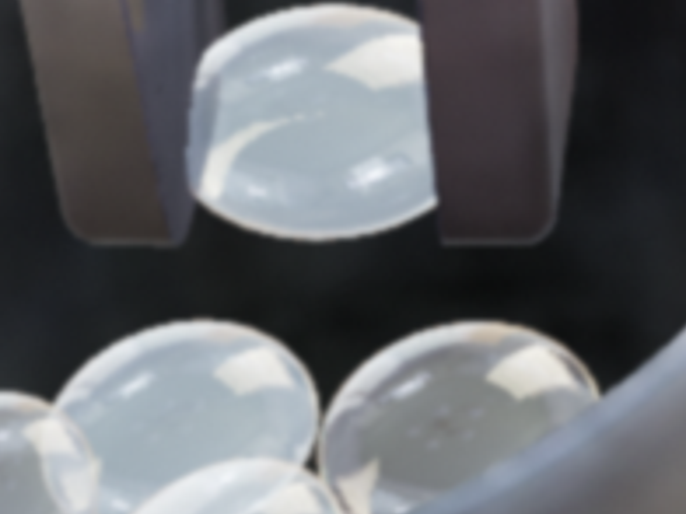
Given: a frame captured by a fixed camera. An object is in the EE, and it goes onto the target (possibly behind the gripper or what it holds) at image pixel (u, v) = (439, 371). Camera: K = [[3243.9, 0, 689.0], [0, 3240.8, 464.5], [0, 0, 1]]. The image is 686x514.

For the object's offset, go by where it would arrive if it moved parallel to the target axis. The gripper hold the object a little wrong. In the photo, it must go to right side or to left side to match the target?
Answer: Right side
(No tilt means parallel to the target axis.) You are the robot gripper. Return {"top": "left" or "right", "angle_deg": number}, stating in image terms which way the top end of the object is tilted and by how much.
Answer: {"top": "right", "angle_deg": 9.8}
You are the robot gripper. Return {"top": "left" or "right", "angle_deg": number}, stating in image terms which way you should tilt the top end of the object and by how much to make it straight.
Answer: {"top": "left", "angle_deg": 9.8}
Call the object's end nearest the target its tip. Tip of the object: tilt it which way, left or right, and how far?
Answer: 9.8° to the right
